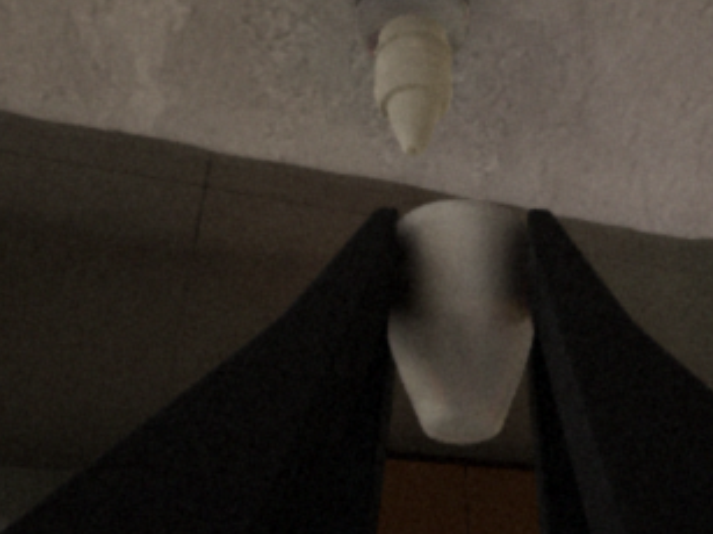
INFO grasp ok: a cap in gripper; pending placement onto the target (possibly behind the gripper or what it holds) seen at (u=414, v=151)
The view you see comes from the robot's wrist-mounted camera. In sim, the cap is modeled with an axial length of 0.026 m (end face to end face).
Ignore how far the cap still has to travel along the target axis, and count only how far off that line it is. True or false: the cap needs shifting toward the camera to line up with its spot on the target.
False
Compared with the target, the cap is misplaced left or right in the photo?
Right
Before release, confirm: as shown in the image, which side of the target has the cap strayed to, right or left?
Right
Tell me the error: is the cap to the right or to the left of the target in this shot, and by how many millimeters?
To the right, 7 millimeters
